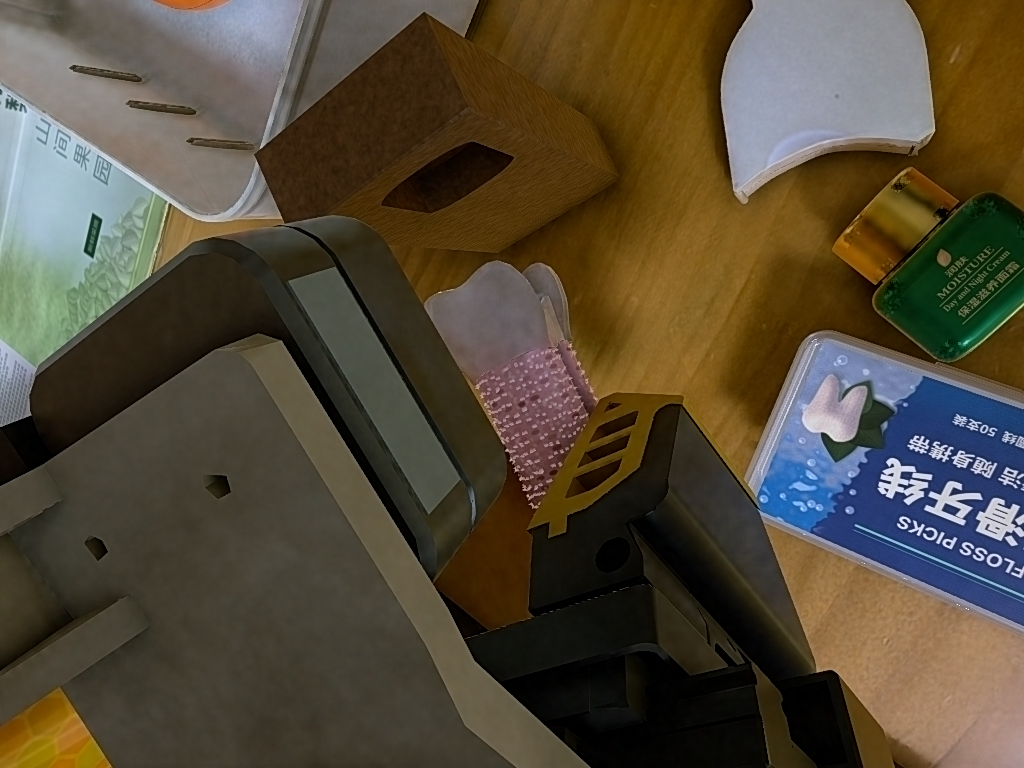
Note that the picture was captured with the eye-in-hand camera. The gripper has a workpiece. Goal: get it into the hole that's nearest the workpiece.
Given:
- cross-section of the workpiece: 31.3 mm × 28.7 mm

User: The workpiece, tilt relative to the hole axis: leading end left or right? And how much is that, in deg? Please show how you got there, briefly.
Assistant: Leading end at (484, 279)
30 mm back along its center line: (534, 387)
If it were straight, that would be at (534, 387)
The difference has a component of 0.7 px right
At about 4.01 px/mm, that's 0.7 / 4.01 = 0.2 mm
Its back end leans asin(0.2 / 30) = 0° that way
Final answer: 0°
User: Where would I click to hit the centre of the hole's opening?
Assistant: (449, 180)
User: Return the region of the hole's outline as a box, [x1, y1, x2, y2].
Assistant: [381, 143, 512, 212]
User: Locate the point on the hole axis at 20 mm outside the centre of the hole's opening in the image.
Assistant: (481, 250)
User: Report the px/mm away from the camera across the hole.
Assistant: 1.4
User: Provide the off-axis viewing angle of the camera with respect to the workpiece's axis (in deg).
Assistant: 79
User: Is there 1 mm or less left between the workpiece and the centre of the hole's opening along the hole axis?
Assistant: no
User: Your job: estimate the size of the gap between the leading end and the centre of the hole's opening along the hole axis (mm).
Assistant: 27.4
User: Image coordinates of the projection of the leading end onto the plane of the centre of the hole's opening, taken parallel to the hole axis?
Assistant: (439, 182)
